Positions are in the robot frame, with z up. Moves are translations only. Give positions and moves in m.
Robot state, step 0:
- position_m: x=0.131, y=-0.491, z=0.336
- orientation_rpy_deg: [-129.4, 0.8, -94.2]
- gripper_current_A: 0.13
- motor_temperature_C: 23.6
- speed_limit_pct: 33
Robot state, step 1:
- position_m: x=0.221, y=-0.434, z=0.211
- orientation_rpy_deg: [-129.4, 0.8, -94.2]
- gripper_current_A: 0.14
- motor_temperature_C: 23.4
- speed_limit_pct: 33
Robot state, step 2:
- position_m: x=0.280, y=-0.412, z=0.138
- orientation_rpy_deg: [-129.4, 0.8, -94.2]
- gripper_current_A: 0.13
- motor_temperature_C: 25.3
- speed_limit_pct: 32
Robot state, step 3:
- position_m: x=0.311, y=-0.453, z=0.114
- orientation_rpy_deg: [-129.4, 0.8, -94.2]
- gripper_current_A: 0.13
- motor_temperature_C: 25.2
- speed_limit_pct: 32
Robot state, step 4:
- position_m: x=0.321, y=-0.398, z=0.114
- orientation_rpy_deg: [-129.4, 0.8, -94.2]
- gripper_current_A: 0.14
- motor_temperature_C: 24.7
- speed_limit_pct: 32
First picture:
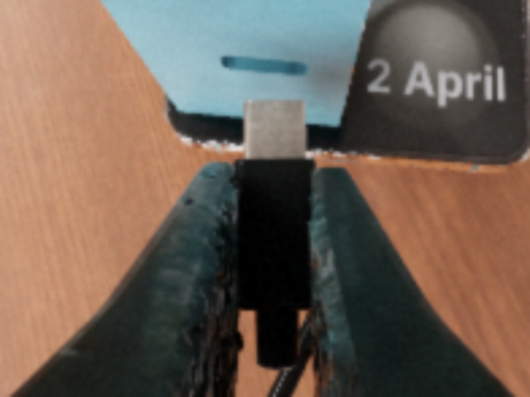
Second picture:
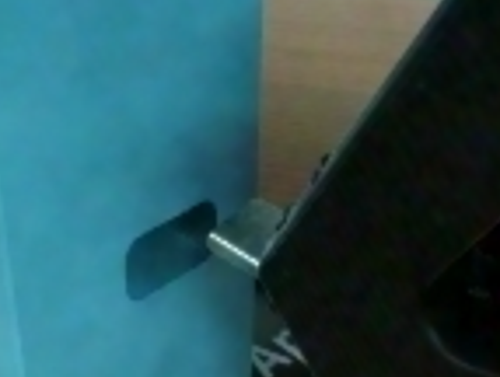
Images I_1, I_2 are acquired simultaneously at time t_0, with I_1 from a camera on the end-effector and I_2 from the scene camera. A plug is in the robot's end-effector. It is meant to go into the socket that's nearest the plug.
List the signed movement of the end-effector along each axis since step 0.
x=0.190, y=0.093, z=-0.222
